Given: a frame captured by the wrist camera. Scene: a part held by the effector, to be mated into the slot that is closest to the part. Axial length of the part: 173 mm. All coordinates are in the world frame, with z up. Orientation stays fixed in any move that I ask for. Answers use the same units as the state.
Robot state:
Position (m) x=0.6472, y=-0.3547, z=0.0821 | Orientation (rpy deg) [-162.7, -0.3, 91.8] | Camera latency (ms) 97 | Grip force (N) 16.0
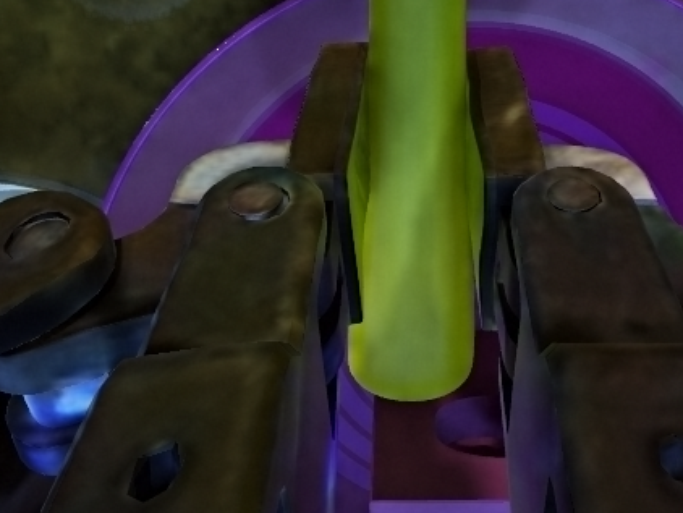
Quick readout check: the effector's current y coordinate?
-0.3547
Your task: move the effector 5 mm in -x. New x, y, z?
x=0.6422, y=-0.3547, z=0.0821
